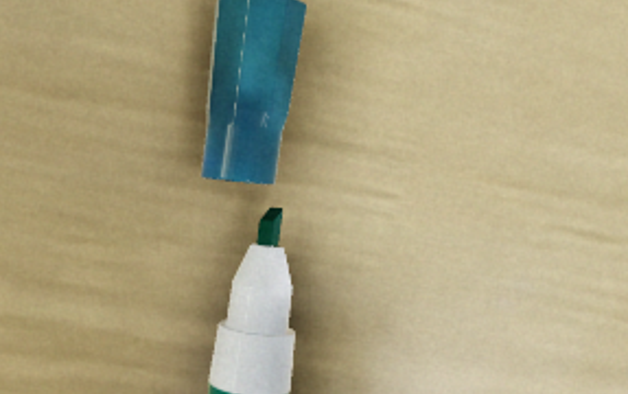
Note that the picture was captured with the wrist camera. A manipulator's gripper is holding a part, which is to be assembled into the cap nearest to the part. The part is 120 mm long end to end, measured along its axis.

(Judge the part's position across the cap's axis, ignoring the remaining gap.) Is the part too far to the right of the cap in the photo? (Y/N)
Y
